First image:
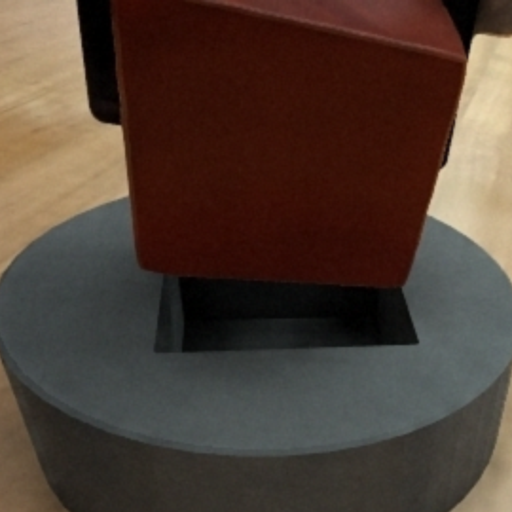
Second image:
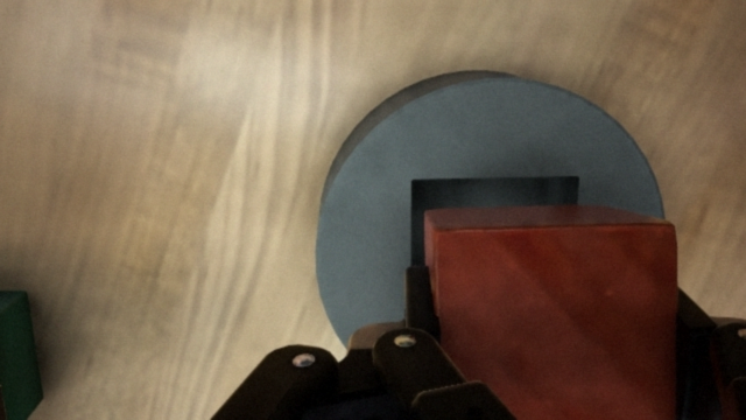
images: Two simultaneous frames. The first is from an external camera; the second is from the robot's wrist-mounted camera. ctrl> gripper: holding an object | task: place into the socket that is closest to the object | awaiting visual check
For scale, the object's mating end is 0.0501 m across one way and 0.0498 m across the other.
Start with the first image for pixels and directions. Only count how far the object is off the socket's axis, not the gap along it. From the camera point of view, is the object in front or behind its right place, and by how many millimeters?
Behind, 4.4 mm

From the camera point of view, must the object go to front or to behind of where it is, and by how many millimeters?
To front, 4.4 mm

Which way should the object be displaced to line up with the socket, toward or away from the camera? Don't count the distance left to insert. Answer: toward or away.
toward

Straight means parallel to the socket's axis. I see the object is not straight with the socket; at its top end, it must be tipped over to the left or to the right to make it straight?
It must be tipped to the left.

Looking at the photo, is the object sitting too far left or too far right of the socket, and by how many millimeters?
Too far left, 2.2 mm

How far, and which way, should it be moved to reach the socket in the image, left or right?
2.2 mm right

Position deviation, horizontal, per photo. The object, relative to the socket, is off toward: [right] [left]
Left

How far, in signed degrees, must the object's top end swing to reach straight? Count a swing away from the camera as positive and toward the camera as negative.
+10.7°
